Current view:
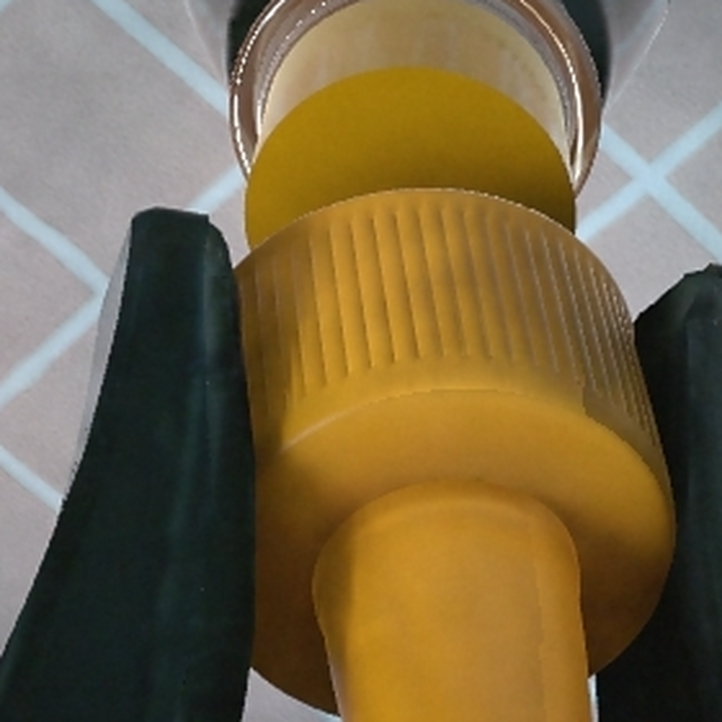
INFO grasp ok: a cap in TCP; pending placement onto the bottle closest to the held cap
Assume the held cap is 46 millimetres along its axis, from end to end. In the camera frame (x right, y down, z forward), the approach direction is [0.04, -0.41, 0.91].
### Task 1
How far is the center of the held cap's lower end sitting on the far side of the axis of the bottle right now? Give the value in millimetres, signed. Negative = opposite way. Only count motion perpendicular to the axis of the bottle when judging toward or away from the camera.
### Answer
4.9
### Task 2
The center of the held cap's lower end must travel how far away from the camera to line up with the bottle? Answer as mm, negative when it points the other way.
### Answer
-4.9
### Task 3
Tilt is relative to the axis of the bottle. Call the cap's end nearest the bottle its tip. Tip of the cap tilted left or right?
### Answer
Left
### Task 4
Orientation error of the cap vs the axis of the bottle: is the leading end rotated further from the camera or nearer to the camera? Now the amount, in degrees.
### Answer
7° nearer
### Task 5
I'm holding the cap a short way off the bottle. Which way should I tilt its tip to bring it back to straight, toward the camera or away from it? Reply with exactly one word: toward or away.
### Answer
away
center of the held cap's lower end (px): (411, 369)
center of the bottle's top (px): (408, 220)
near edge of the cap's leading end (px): (426, 183)
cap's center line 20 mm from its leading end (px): (443, 575)
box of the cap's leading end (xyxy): [186, 183, 632, 534]
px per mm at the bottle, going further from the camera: 11.7
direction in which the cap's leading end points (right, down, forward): [-0.08, -0.52, 0.85]
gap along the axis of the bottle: 13.4 mm
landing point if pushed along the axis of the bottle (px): (416, 277)
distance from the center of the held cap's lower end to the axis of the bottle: 4.9 mm
